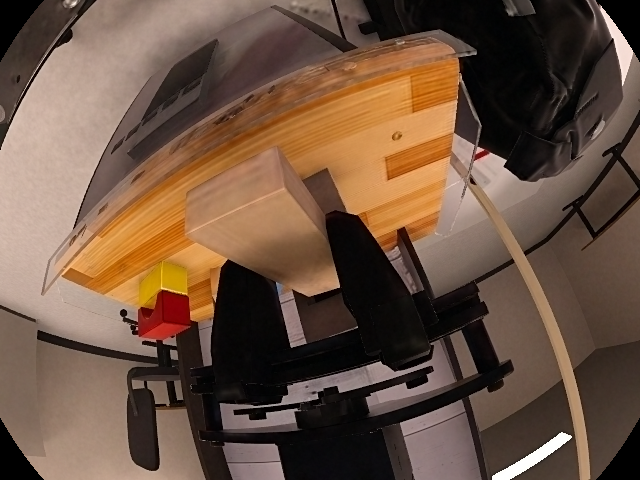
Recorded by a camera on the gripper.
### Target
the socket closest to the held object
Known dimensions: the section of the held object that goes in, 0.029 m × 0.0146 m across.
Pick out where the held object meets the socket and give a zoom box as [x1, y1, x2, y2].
[180, 110, 450, 380]
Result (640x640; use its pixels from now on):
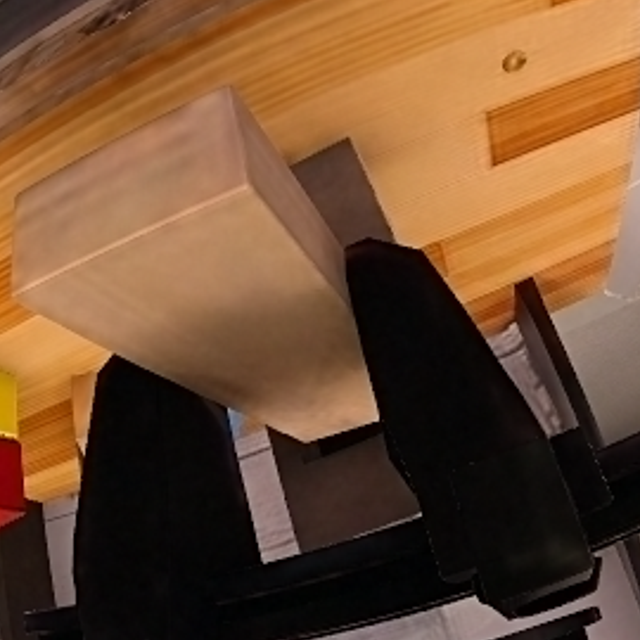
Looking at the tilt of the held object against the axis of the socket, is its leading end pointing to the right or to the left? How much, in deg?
Left, 4°
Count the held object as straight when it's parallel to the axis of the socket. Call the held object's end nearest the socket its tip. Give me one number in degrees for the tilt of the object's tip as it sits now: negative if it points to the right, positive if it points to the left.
+4°
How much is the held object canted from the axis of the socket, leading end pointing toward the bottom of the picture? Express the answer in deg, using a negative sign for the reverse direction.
-4
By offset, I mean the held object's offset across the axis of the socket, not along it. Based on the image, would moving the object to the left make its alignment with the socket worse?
No
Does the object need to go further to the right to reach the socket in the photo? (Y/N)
N
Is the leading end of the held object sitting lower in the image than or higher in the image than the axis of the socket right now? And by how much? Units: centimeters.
Higher, 0.24 cm
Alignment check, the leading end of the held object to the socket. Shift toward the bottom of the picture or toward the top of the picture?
Down
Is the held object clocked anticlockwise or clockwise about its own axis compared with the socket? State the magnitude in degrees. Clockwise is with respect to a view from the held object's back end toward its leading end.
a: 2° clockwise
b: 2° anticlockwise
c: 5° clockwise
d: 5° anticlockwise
c
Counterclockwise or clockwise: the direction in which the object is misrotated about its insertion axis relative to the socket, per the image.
clockwise
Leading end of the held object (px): (357, 396)
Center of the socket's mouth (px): (352, 409)
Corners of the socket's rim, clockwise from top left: (286, 402), (401, 352), (425, 414), (303, 465)
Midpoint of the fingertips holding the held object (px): (271, 321)
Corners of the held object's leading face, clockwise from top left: (292, 386), (408, 347), (426, 406), (305, 443)
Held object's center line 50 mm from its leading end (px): (269, 329)
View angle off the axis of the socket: 25°
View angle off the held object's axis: 19°
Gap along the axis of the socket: 0.17 cm
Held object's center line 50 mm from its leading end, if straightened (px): (250, 311)
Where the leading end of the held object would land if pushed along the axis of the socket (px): (359, 398)
